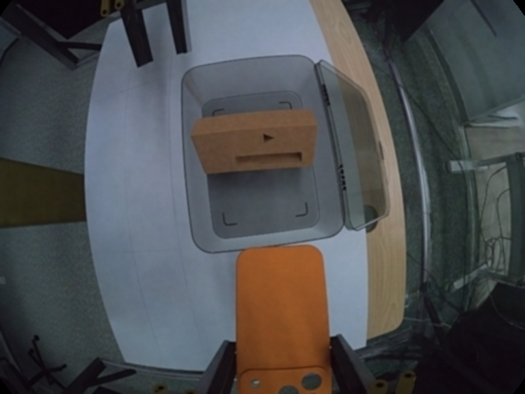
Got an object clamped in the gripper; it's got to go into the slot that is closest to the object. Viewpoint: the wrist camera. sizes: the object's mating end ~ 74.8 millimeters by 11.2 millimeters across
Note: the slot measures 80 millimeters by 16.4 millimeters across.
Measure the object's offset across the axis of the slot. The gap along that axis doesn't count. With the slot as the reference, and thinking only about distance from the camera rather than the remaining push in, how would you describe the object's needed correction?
Further from the camera
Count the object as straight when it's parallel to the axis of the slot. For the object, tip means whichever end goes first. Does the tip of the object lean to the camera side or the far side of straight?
It leans to the camera side, by 7°.
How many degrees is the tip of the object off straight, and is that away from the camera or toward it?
7°, toward the camera
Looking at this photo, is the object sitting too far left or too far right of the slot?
It's sitting too far right.
